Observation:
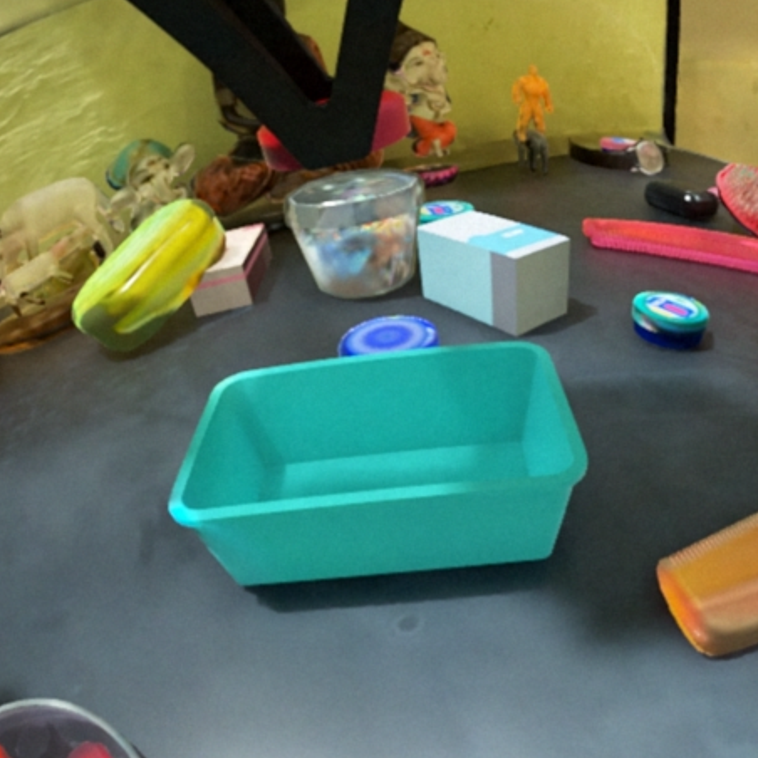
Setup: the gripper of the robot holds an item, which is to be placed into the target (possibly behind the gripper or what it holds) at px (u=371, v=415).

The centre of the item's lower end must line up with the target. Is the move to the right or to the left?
Left

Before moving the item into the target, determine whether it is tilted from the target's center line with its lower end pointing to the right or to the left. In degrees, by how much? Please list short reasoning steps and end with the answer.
Lower end at (338, 144)
10 mm back along its center line: (329, 108)
If it were straight, that would be at (332, 107)
The difference has a component of 3.8 px to the left
At about 4.28 px/mm, that's 3.8 / 4.28 = 0.9 mm
Its upper end leans asin(0.9 / 10) = 5° that way, so its lower end points to the right
Final answer: Right, 5°

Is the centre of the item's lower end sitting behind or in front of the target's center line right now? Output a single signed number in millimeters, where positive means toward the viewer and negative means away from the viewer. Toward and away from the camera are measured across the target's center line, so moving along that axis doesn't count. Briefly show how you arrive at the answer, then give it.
Lower end at (338, 144), target at (371, 415)
Gap along the axis ≈ 71.0 mm
Pushed straight in, it lands at (376, 379)
Its miss has a component of 34.9 px away from the viewer
Scale that way ≈ 1.89 px/mm
Offset = 34.9 / 1.89 = 18.5 mm
Final answer: -18.5

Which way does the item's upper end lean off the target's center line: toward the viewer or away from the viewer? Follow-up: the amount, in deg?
Toward, 5°
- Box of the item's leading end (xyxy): [267, 123, 410, 171]
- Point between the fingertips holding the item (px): (344, 143)
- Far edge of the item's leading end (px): (335, 131)
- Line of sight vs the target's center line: 55°
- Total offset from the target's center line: 18.8 mm
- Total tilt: 7°
